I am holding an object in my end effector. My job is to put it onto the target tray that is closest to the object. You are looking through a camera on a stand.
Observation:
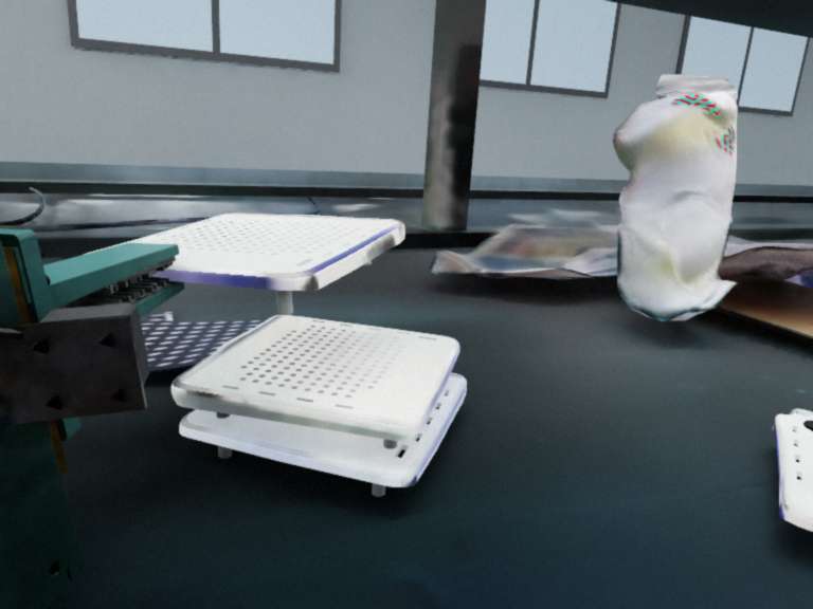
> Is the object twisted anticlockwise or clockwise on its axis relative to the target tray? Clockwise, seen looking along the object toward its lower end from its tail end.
Clockwise
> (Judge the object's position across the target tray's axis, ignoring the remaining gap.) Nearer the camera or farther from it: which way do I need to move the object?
Nearer the camera.
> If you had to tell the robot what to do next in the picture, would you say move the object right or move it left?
I'd say move it right.
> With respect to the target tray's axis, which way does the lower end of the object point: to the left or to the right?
Right
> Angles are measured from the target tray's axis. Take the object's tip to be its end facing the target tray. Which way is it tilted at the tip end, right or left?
right
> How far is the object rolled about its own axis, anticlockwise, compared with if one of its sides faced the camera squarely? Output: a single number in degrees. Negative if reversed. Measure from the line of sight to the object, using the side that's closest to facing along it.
-35
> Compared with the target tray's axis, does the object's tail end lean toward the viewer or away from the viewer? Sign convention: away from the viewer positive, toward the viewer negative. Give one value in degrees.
-1
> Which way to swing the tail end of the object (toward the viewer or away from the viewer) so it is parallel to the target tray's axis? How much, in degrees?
Away, 1 deg
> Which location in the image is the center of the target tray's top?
[331, 356]
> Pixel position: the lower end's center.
[258, 279]
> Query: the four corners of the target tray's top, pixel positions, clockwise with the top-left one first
[158, 382], [273, 311], [462, 337], [420, 426]
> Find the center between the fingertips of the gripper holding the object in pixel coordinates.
[154, 266]
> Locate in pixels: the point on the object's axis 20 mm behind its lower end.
[254, 239]
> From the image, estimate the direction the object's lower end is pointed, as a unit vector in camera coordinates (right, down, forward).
[0.02, 0.95, 0.32]
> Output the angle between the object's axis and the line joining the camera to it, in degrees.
75 deg
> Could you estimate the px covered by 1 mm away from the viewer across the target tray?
0.7
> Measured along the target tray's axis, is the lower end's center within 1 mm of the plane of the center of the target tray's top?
No
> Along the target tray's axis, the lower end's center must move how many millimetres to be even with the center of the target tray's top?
39.2 mm
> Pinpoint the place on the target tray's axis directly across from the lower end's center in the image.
[332, 283]
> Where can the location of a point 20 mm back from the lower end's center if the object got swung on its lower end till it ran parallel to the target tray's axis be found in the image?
[258, 239]
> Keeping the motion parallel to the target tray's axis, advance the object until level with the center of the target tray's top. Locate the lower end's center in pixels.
[259, 352]
